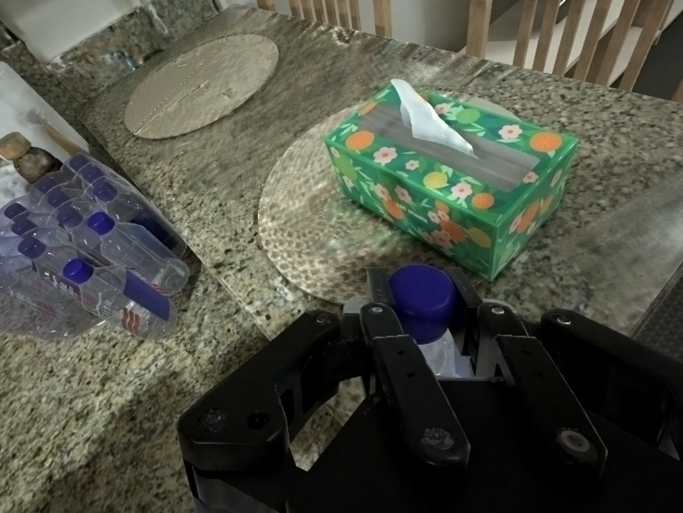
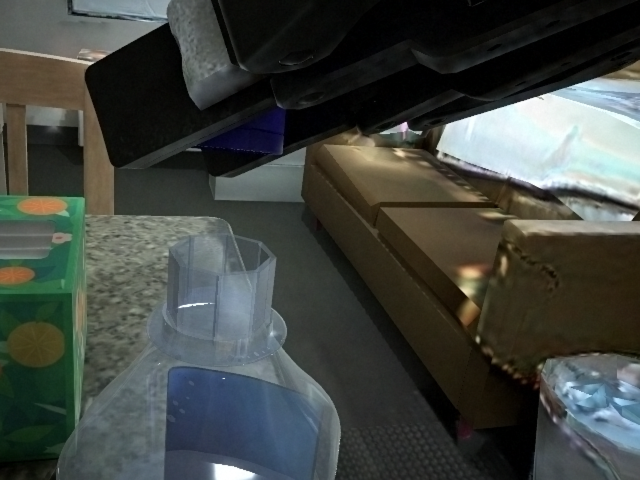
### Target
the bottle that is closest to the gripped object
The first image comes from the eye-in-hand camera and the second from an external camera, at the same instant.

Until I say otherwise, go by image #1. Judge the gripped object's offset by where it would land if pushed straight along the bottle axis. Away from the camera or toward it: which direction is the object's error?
Away from the camera.
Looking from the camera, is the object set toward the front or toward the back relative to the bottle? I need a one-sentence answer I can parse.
It is set toward the back.
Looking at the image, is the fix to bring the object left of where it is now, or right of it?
The fix is to bring it left.
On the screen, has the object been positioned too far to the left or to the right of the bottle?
It has been positioned too far to the right.
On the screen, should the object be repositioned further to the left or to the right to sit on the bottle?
It should be repositioned further to the left.
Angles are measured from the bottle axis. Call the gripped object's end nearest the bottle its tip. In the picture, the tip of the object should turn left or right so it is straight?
right
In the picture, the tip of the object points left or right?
left
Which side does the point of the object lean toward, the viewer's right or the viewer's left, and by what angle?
The viewer's left, 15.2°
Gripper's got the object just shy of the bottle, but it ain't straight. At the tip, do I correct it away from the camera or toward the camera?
Away
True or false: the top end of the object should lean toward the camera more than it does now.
True
